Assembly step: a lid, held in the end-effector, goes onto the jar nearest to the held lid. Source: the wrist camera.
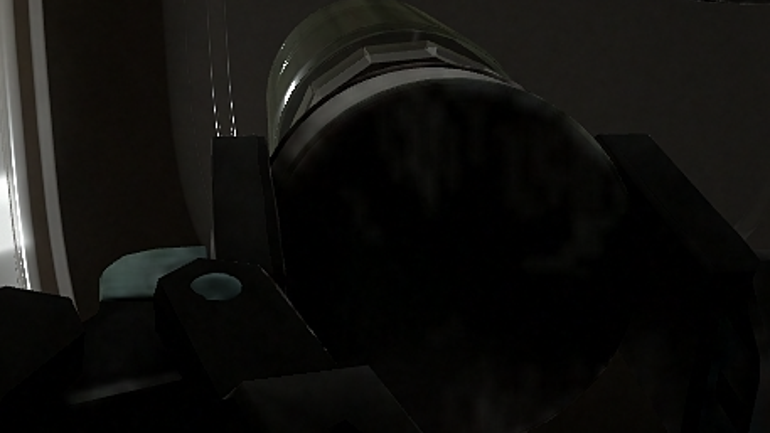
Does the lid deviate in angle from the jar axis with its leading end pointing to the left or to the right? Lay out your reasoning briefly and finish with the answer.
Leading end at (427, 240)
10 mm back along its center line: (443, 258)
If it were straight, that would be at (438, 261)
The difference has a component of 4.9 px to the right
At about 8.65 px/mm, that's 4.9 / 8.65 = 0.6 mm
Its tail end leans asin(0.6 / 10) = 3° that way, so its leading end points to the left
=> left

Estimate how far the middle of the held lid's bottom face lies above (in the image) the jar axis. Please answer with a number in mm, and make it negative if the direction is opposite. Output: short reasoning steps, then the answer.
Leading end at (427, 240), jar at (413, 174)
Gap along the axis ≈ 29.1 mm
Pushed straight on, it lands at (401, 190)
Its miss has a component of 16.2 px toward the bottom of the picture
Scale that way ≈ 6.67 px/mm
Offset = 16.2 / 6.67 = 2.4 mm
=> -2.4

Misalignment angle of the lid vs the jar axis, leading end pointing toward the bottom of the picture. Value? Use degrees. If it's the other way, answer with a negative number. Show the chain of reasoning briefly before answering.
Leading end at (427, 240)
10 mm back along its center line: (443, 258)
If it were straight, that would be at (438, 261)
The difference has a component of 2.7 px toward the top of the picture
At about 8.29 px/mm, that's 2.7 / 8.29 = 0.3 mm
Its tail end leans asin(0.3 / 10) = 2° that way, so its leading end points toward the bottom of the picture
=> 2

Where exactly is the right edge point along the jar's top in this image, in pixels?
(544, 176)

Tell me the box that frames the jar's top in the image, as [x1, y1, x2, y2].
[284, 48, 541, 298]

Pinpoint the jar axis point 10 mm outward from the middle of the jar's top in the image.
(421, 189)

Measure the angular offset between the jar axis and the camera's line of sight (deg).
13 degrees
